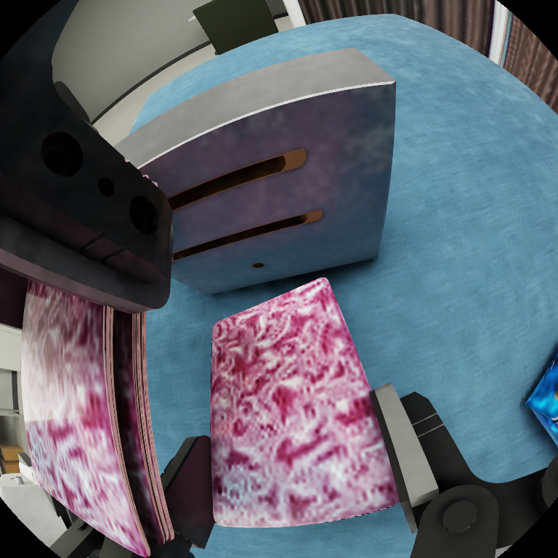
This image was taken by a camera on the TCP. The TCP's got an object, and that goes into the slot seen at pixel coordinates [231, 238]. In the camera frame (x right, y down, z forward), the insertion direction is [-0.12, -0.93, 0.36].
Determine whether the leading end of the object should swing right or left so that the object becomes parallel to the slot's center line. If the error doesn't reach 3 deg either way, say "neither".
neither
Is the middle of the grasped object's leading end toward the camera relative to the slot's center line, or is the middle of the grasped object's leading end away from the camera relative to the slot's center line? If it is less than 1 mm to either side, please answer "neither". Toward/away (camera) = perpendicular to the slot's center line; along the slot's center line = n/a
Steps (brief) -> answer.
Leading end at (265, 304), slot at (231, 238)
Gap along the axis ≈ 21.1 mm
Pushed straight in, it lands at (261, 261)
Its miss has a component of 24.4 px away from the camera
Scale that way ≈ 1.1 px/mm
Offset = 24.4 / 1.1 = 22.2 mm
Final answer: away
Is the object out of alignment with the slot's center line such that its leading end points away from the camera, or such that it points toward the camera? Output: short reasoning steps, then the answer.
If it were straight, the object would be seen about 74° from end-on
It's seen about 46° from end-on
Its rear end leans 74 - 46 = 28° toward the camera, so its leading end points away from the camera
Final answer: away
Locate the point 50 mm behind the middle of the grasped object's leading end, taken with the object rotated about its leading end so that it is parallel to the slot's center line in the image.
(278, 418)
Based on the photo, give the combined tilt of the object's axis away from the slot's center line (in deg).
28 deg
